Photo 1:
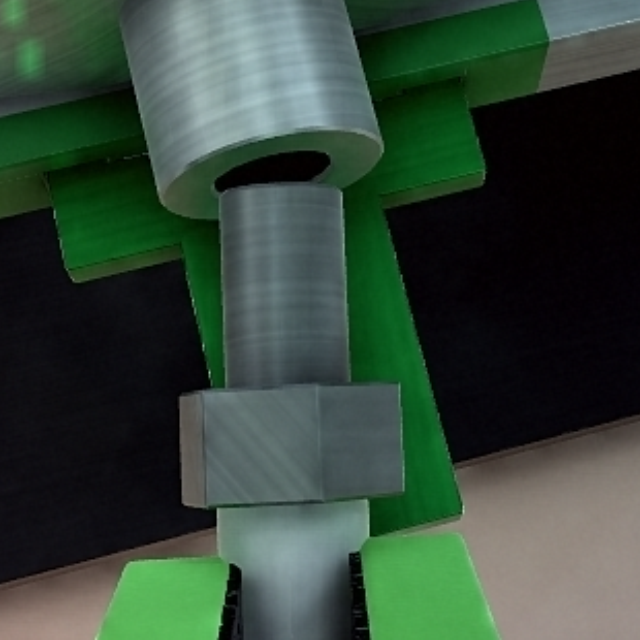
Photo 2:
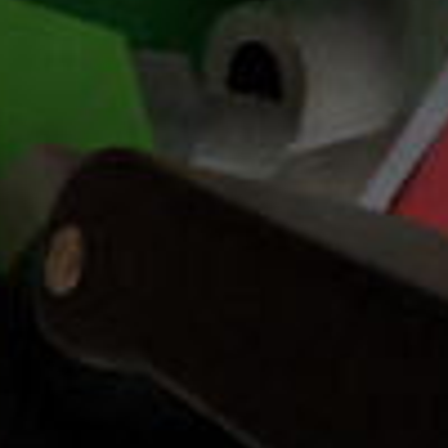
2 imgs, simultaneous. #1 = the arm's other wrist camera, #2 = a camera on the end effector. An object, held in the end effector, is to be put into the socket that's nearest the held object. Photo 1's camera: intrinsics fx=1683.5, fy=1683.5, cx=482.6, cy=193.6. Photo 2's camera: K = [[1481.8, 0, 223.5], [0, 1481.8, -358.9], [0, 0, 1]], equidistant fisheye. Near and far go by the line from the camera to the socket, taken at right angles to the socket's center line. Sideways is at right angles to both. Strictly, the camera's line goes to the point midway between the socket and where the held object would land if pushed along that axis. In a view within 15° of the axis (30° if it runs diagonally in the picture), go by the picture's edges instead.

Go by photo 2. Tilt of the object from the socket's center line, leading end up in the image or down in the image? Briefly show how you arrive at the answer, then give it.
Leading end at (263, 138)
10 mm back along its center line: (198, 130)
If it were straight, that would be at (197, 152)
The difference has a component of 21.4 px up in the image
At about 8.51 px/mm, that's 21.4 / 8.51 = 2.5 mm
Its back end leans asin(2.5 / 10) = 14° that way, so its leading end points down in the image
Answer: Down

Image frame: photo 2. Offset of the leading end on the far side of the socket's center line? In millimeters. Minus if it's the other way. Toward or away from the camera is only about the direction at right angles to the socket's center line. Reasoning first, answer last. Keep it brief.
Photo 2: leading end at (263, 138), socket at (253, 81)
Photo 1: leading end at (280, 190), socket at (273, 175)
Let g be the gap along the axis, d the offset away from photo 2's camera, and s the offset downward in photo 2
s ≈ 7.3 mm
In photo 2 it looks 0.0 mm out along the axis: 0.78 g + 0.62 d - 0.02 s = 0.0
In photo 1 it looks 0.3 mm across the axis (right is positive): 0.79 d + 0.61 s = 0.3
Solving: g = 4.4 mm, d = -5.3 mm
Answer: -5.3
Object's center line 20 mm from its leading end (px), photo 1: (290, 437)
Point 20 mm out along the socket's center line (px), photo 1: (328, 394)
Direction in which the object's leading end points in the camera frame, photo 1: [-0.05, -0.99, 0.13]
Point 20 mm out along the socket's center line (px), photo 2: (121, 104)
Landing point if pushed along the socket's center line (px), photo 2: (291, 132)
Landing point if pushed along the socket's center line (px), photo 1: (268, 141)
